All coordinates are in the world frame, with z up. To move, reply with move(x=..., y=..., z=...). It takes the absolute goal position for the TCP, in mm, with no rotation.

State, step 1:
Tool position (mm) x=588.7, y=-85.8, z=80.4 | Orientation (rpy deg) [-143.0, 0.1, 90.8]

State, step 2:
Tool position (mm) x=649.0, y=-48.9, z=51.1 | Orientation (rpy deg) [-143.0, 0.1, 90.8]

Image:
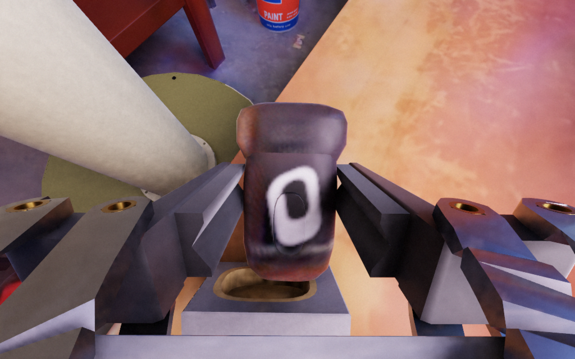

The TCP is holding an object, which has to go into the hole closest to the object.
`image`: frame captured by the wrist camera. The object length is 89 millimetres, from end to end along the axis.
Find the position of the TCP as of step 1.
x=588.7, y=-85.8, z=80.4
